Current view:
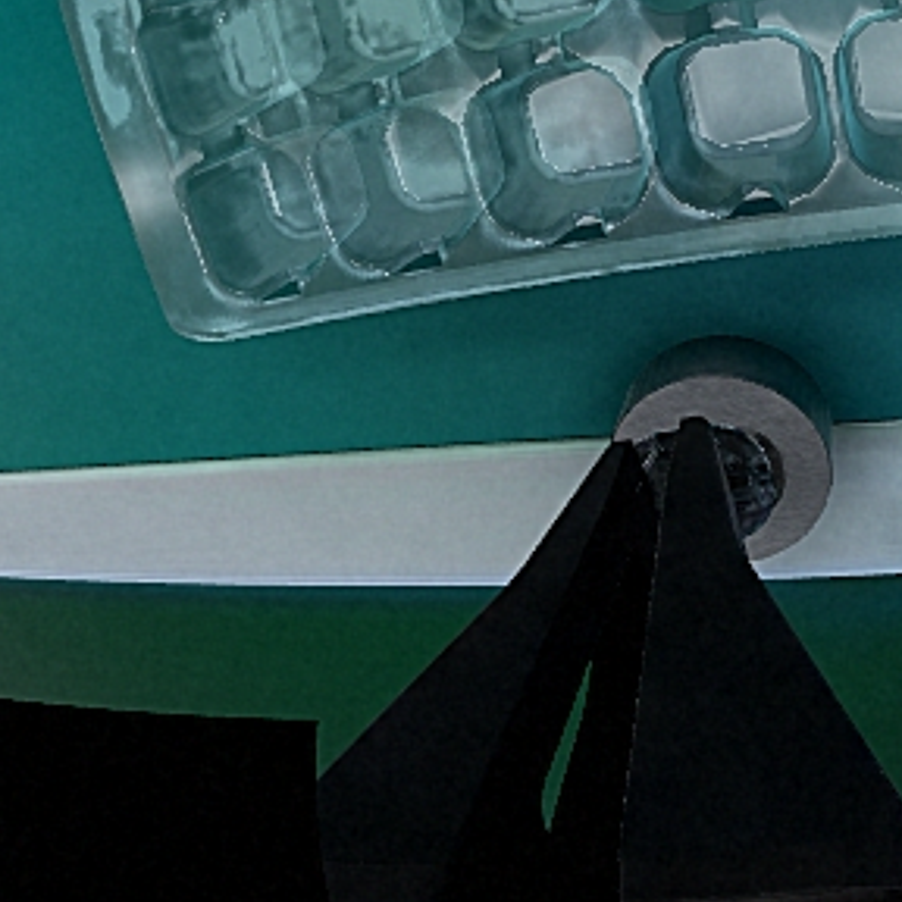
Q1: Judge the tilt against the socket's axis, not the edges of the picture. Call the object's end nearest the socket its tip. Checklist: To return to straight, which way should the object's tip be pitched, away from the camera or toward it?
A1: The tip should be pitched 7° toward the camera.

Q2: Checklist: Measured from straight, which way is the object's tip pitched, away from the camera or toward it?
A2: The tip is pitched 7° away from the camera.

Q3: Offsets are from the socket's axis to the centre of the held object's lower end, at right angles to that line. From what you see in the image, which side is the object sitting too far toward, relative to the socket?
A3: The left

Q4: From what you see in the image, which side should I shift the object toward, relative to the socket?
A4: The right

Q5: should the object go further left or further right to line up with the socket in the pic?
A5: further right

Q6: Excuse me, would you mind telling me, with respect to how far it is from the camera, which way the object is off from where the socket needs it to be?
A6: Too near the camera
